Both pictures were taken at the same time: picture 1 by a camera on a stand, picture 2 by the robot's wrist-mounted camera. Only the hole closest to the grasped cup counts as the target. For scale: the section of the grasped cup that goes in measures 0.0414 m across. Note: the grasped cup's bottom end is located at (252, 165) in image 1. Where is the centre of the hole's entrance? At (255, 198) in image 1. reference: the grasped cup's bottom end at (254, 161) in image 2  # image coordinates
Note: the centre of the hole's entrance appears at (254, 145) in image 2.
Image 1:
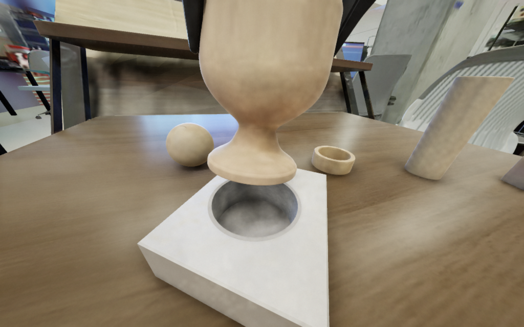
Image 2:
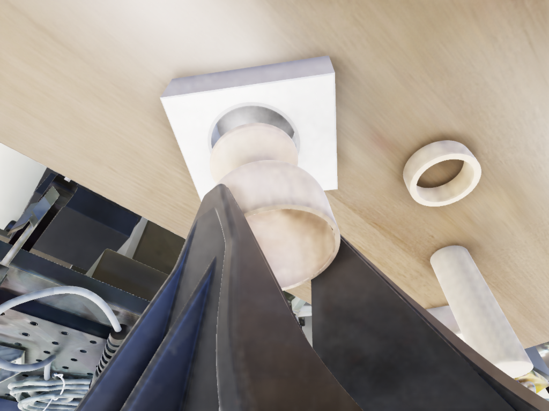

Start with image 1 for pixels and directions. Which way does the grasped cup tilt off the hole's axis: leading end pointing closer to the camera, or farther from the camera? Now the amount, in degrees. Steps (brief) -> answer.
If it were straight, the grasped cup would be seen about 60° from end-on
It's seen about 69° from end-on
Its tail end leans 69 - 60 = 9° farther from the camera, so its leading end points closer to the camera
=> 9° closer

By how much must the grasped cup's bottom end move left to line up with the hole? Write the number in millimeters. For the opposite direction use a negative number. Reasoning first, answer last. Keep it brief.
Leading end at (252, 165), hole at (255, 198)
Gap along the axis ≈ 19.1 mm
Pushed straight in, it lands at (252, 195)
Its miss has a component of 3.5 px left
Scale that way ≈ 1.87 px/mm
Offset = 3.5 / 1.87 = 1.9 mm
=> -1.9

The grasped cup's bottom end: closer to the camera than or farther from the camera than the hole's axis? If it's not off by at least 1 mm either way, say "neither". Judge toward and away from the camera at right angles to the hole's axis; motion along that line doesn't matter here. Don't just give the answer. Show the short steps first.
Image 1: leading end at (252, 165), hole at (255, 198)
Image 2: leading end at (254, 161), hole at (254, 145)
Let g be the gap along the axis, d the offset away from image 1's camera, and s the offset to the right in image 1
s ≈ -1.9 mm
In image 1 it looks 15.8 mm out along the axis: 0.74 g + 0.67 d + 0.01 s = 15.8
In image 2 it looks 7.5 mm out along the axis: 0.53 g - 0.52 d + 0.67 s = 7.5
Solving: g = 19.1 mm, d = 2.6 mm
=> farther

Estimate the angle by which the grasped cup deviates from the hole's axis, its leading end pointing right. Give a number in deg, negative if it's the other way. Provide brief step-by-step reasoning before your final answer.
Leading end at (252, 165)
50 mm back along its center line: (269, 39)
If it were straight, that would be at (256, 29)
The difference has a component of 13.5 px right
At about 2.9 px/mm, that's 13.5 / 2.9 = 4.7 mm
Its tail end leans asin(4.7 / 50) = 5° that way, so its leading end points left
=> -5
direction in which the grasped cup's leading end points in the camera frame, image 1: [-0.14, 0.93, 0.33]
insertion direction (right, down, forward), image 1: [-0.05, 0.87, 0.48]
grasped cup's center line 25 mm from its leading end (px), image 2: (261, 195)
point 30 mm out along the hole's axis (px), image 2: (250, 180)
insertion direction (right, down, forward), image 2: [0.01, -0.67, 0.74]
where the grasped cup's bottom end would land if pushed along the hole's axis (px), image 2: (256, 140)
